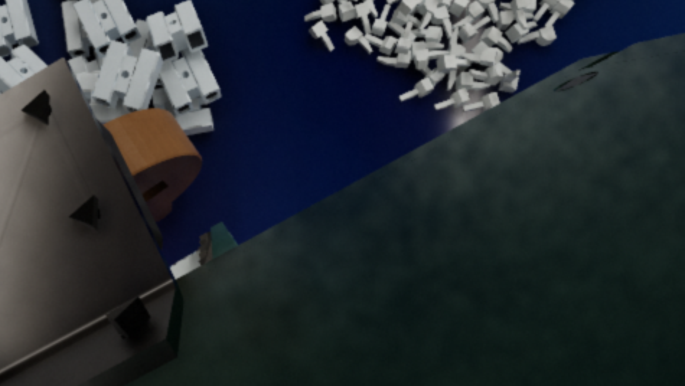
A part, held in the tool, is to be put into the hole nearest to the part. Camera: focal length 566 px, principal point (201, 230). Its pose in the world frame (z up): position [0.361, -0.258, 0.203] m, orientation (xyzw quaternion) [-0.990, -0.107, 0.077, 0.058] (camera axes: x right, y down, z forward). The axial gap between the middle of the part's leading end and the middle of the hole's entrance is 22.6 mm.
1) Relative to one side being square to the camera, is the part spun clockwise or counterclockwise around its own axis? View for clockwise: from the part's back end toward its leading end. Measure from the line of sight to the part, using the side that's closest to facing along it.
counterclockwise
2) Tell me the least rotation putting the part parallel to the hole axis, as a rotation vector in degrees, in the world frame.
[5, 5, 5]
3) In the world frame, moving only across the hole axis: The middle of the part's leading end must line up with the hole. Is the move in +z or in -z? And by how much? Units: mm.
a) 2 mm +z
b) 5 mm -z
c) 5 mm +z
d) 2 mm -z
c
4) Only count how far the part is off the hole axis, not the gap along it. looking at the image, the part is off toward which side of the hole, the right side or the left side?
the right side
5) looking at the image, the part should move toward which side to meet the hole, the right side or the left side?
the left side
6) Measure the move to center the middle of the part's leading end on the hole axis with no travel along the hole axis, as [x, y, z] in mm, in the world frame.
[-1.1, -1.2, 5.4]
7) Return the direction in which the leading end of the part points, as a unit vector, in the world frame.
[-0.66, 0.74, -0.13]
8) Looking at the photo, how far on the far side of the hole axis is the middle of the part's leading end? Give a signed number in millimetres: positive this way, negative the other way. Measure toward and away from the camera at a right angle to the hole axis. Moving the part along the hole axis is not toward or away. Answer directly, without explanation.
5
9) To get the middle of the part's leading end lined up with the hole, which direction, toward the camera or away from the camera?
toward
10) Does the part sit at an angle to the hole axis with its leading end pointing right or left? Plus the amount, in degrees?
right, 5 degrees
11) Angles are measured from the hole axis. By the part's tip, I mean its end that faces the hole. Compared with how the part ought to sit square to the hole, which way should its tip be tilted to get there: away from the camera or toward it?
Toward it
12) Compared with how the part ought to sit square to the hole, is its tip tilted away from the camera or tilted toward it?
Away from the camera
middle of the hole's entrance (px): (137, 202)
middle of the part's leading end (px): (183, 261)
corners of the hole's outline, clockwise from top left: (104, 220), (162, 180), (168, 186), (113, 224)
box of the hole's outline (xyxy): [104, 180, 168, 224]
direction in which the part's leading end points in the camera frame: [-0.45, -0.84, 0.31]
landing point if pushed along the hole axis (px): (145, 203)
